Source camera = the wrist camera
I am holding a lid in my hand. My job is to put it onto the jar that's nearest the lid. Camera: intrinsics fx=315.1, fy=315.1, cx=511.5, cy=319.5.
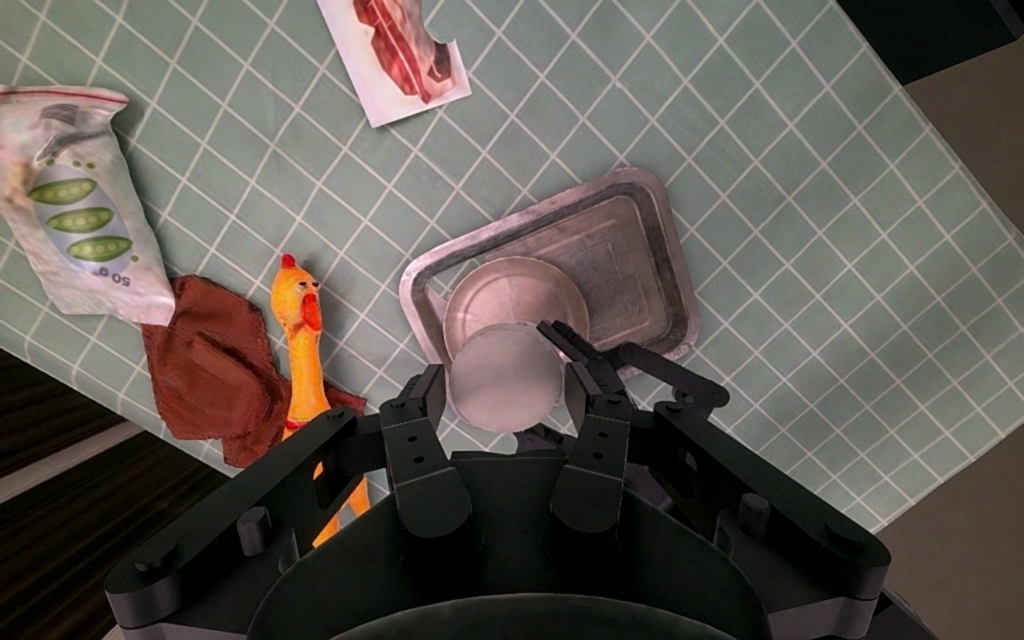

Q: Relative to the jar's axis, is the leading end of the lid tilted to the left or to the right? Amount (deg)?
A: 1 degree left

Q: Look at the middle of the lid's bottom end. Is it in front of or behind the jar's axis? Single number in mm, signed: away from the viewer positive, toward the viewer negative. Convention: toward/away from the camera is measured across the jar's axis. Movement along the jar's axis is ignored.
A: -9.8

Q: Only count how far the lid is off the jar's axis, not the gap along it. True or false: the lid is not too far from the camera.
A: True
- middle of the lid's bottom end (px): (508, 375)
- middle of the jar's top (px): (522, 379)
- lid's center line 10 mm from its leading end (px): (509, 384)
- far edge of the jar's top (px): (524, 416)
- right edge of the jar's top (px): (563, 377)
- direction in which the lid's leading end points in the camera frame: [-0.03, -0.24, 0.97]
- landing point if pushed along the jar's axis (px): (508, 364)
